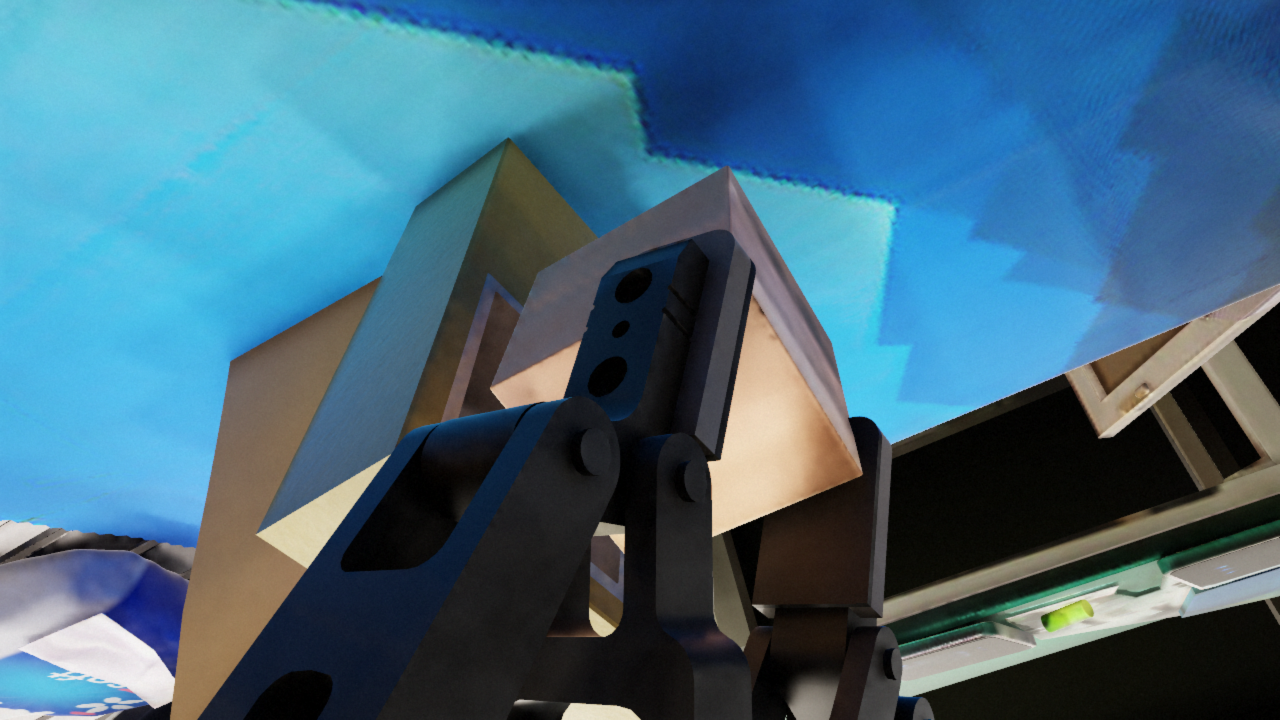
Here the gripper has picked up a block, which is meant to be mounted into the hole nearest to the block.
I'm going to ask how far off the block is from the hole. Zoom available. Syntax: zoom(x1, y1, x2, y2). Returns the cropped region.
zoom(270, 20, 970, 720)
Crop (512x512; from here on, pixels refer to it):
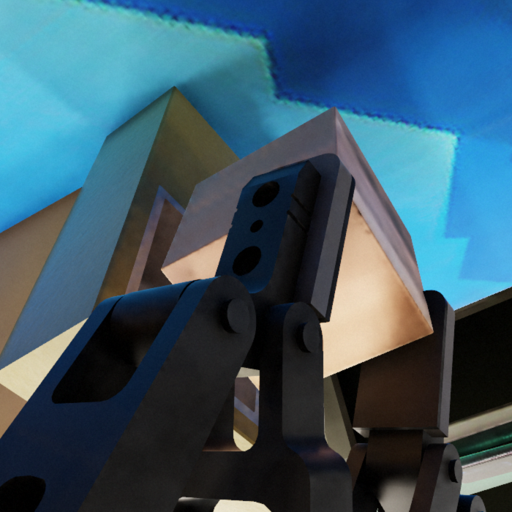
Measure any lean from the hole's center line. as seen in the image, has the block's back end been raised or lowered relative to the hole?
it's been lowered.
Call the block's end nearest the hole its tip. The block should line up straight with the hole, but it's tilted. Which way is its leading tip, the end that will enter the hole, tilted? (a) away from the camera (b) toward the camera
b
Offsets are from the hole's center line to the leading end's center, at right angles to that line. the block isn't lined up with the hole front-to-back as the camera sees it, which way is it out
forward, toward the camera
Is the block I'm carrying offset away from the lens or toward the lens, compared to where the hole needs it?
It's offset toward the lens.
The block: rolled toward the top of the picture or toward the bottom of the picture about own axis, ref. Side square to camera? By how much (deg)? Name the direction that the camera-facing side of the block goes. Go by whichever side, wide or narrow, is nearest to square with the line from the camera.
26° down
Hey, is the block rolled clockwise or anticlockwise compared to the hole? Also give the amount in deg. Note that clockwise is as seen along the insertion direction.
8° clockwise
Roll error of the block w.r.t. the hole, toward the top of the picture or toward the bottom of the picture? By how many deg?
8° up
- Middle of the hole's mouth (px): (208, 301)
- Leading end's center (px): (229, 286)
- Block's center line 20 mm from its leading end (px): (288, 257)
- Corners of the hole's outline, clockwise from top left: (165, 197), (262, 294), (254, 412), (131, 310)
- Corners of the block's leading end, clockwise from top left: (195, 184), (278, 298), (267, 402), (159, 269)
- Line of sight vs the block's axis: 66°
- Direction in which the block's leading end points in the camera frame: [-0.84, 0.42, 0.33]
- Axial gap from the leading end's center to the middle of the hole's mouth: 13 mm
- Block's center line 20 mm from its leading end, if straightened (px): (285, 255)
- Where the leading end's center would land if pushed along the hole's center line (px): (196, 304)
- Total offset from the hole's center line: 7 mm
